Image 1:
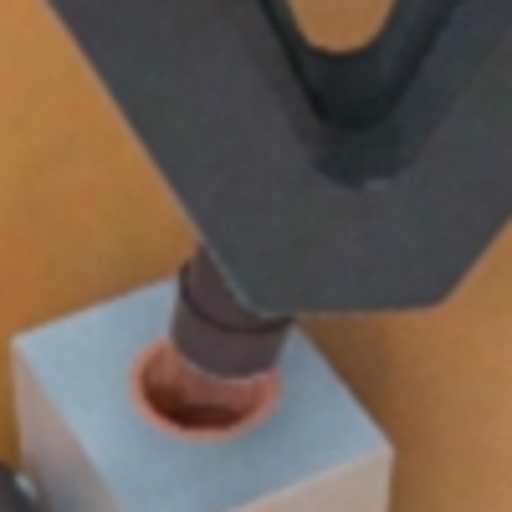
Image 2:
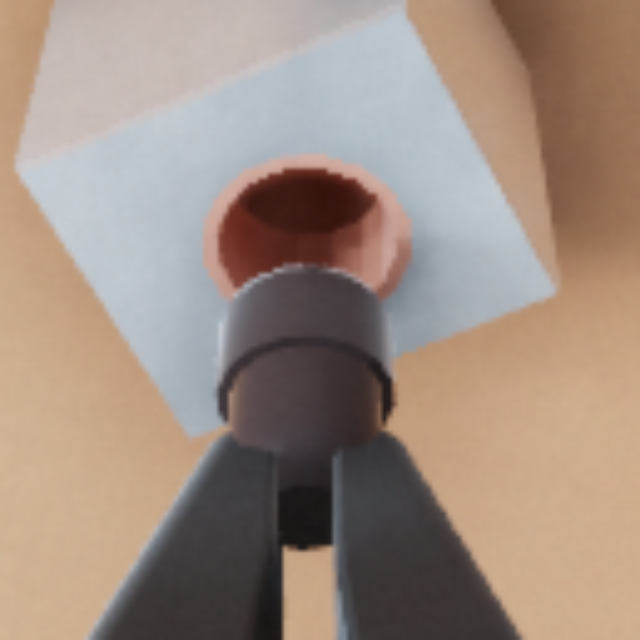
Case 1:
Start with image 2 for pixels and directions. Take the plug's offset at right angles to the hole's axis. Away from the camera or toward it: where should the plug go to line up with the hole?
Toward it
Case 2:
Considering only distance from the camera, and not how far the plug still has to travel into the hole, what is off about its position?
It is too far from the camera
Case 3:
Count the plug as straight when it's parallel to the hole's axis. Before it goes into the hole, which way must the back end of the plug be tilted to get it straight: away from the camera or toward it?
The back end must be tilted 10° toward the camera.
